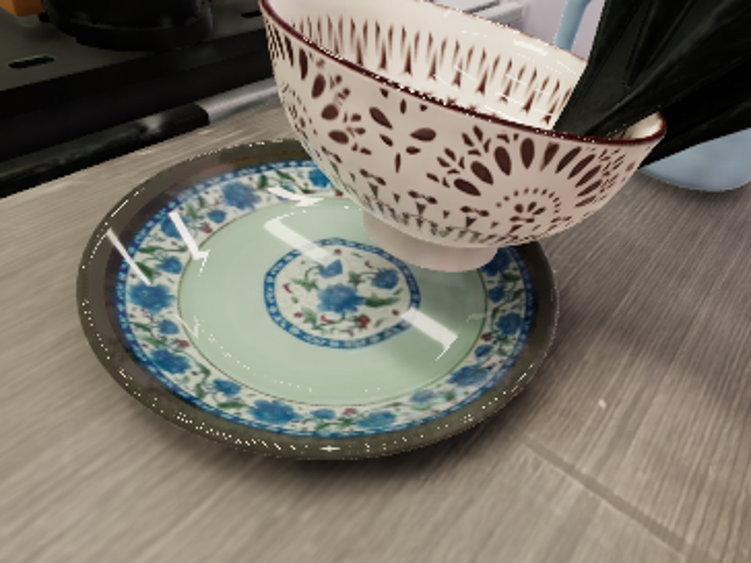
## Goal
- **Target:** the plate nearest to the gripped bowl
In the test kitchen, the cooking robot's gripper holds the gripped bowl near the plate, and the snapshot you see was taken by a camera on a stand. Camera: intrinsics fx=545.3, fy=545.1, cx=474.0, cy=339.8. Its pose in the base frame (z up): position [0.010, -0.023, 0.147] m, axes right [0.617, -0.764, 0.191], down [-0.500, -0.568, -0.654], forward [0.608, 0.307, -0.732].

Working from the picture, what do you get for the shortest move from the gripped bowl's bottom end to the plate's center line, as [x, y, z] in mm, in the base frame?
[-24.9, 16.5, 0.0]

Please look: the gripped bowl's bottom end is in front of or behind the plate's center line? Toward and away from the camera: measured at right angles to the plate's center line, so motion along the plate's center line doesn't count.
behind

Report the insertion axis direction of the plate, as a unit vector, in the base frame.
[0.00, 0.00, -1.00]

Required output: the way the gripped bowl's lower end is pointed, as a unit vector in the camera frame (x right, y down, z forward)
[-0.28, 0.74, 0.61]

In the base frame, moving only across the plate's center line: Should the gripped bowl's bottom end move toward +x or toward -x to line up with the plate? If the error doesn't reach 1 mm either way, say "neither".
-x

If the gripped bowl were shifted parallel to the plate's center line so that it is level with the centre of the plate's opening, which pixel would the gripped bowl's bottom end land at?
(426, 251)

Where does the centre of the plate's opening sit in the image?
(342, 255)

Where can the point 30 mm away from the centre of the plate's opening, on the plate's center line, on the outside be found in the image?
(343, 179)

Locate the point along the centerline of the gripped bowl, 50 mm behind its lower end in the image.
(468, 88)

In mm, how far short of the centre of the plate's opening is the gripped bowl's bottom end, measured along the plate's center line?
8.0 mm

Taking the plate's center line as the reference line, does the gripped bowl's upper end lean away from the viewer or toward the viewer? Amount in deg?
away, 8°

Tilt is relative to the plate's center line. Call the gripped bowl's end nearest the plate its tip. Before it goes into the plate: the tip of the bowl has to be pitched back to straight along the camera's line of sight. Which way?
Away from the lens

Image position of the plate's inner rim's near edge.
(310, 443)

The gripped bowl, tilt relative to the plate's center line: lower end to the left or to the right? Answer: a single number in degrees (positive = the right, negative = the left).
-6

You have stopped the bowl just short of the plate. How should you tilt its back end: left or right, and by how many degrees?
Left, 6°

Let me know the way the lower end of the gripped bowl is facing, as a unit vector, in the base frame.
[-0.17, -0.02, -0.98]

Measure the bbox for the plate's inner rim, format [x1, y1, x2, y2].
[89, 142, 547, 441]

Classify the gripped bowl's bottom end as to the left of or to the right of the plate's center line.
right

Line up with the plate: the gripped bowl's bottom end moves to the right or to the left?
left

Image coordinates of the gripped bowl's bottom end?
(429, 234)
